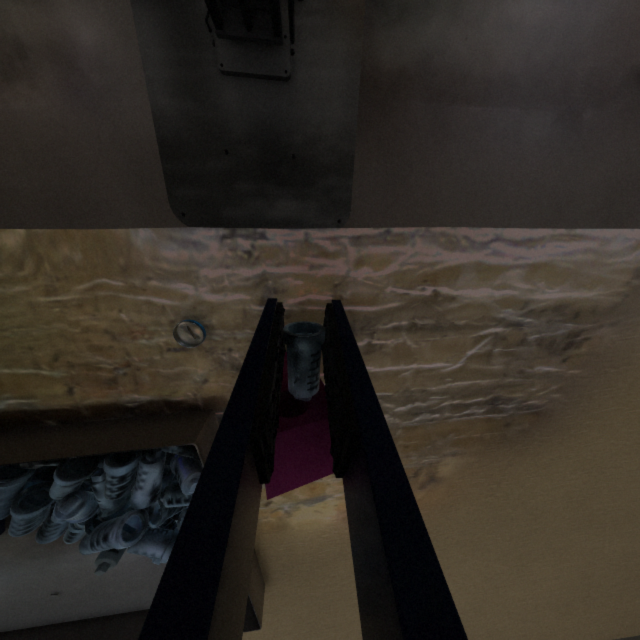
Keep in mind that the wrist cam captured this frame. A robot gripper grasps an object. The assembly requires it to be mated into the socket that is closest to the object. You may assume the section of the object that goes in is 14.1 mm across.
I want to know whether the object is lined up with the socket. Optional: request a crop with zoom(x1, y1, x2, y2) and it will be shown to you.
zoom(230, 300, 370, 440)
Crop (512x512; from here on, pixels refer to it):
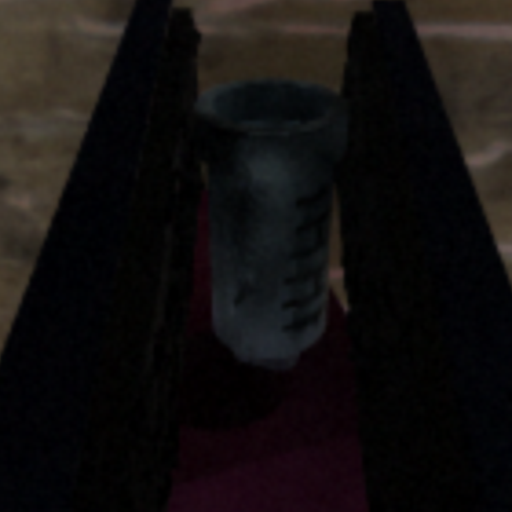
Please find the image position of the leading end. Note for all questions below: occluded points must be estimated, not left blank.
(269,352)
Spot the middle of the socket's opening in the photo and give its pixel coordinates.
(223,374)
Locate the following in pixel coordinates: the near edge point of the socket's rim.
(221,430)
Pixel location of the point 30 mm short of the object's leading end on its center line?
(271,131)
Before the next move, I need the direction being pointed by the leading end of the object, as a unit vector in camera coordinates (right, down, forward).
[-0.03, 0.94, 0.33]
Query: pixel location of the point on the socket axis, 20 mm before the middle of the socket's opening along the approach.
(218,231)
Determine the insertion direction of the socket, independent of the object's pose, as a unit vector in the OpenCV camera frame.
[-0.02, 0.94, 0.33]
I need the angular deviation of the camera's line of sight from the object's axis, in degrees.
50.4 deg
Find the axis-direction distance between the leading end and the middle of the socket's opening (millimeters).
1.5 mm
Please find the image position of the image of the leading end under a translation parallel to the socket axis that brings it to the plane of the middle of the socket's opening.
(269,361)
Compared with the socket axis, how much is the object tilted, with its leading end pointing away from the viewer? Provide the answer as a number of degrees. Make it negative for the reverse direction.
-0.2
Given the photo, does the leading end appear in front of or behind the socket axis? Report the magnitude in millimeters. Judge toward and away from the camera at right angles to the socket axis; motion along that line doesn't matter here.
Behind, 1.7 mm
